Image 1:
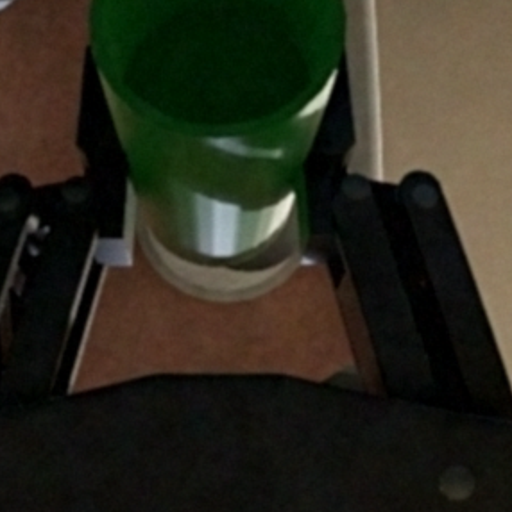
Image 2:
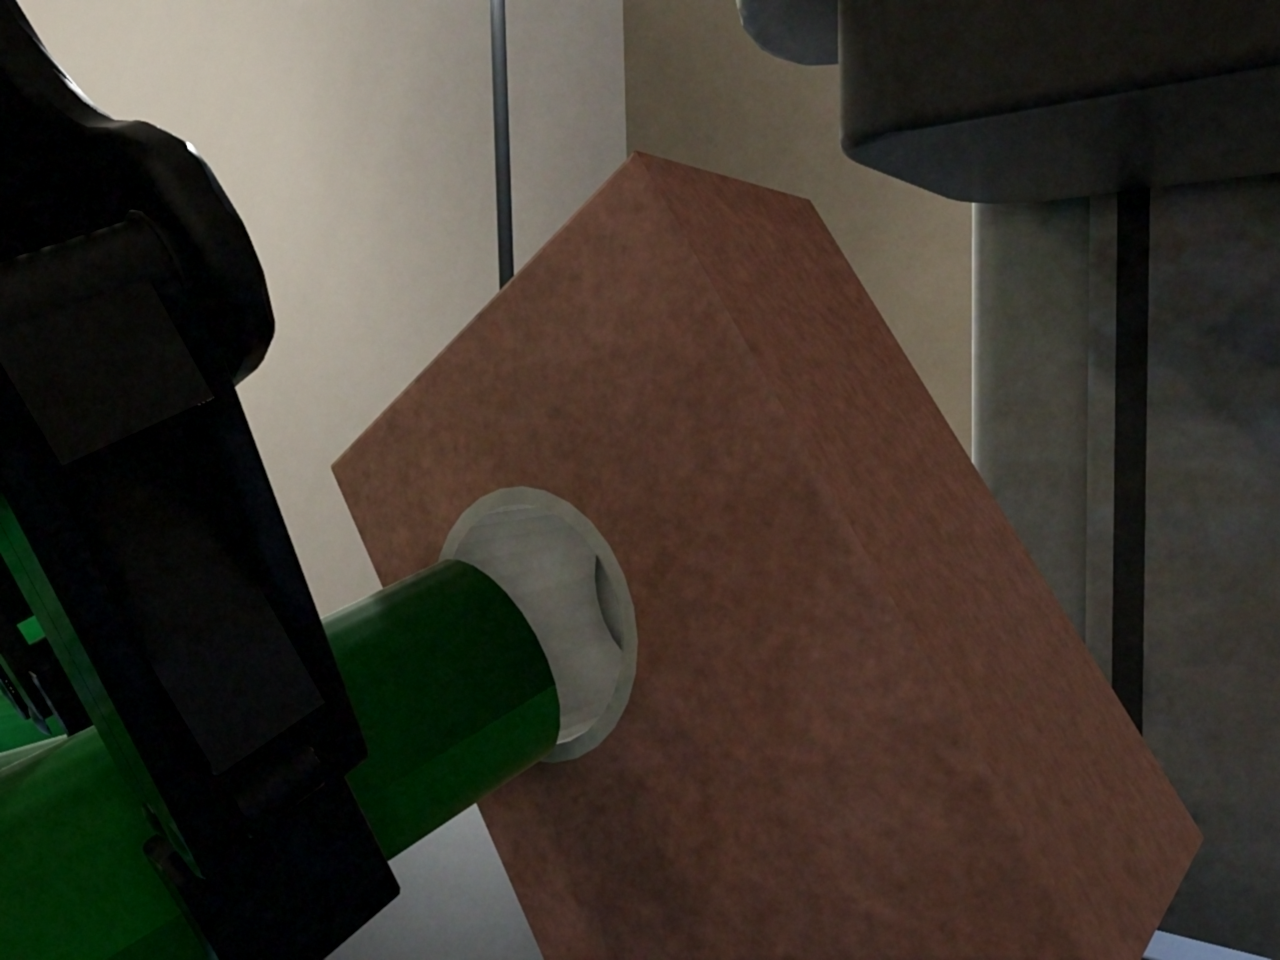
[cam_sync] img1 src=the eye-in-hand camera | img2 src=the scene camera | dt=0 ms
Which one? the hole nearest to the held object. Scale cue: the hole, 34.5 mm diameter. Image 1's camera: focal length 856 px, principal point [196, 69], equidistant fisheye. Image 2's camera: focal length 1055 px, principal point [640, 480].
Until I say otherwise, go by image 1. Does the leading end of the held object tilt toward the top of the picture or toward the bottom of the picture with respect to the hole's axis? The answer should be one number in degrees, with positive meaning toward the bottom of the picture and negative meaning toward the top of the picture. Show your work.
Leading end at [215, 194]
50 mm back along its center line: [216, 104]
If it were straight, that would be at [155, 199]
The difference has a component of 95.2 px toward the top of the picture
At about 6.82 px/mm, that's 95.2 / 6.82 = 14.0 mm
Its rear end leans asin(14.0 / 50) = 16° that way, so its leading end points toward the bottom of the picture
Final answer: 16
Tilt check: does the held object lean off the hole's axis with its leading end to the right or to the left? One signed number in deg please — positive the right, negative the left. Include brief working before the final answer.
Leading end at [215, 194]
50 mm back along its center line: [216, 104]
If it were straight, that would be at [155, 199]
The difference has a component of 56.8 px to the right
At about 6.71 px/mm, that's 56.8 / 6.71 = 8.5 mm
Its rear end leans asin(8.5 / 50) = 10° that way, so its leading end points to the left
Final answer: -10
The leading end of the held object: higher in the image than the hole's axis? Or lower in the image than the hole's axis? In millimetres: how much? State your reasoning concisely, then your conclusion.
Leading end at [215, 194], hole at [224, 209]
Gap along the axis ≈ 8.4 mm
Pushed straight in, it lands at [222, 193]
Its miss has a component of 16.3 px toward the top of the picture
Scale that way ≈ 4.69 px/mm
Offset = 16.3 / 4.69 = 3.5 mm
Final answer: 3.5 mm higher
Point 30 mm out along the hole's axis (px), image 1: [196, 215]
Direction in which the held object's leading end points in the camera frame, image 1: [0.02, 0.40, 0.92]
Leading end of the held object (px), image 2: [487, 661]
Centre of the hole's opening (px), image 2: [527, 624]
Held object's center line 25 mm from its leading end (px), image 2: [324, 752]
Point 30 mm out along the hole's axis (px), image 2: [356, 670]
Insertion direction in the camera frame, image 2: [0.60, -0.08, 0.79]
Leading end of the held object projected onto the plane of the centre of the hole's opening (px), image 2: [529, 648]
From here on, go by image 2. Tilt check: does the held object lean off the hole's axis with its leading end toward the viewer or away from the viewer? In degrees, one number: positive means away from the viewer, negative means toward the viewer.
-15
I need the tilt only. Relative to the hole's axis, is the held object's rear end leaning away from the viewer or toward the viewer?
Away
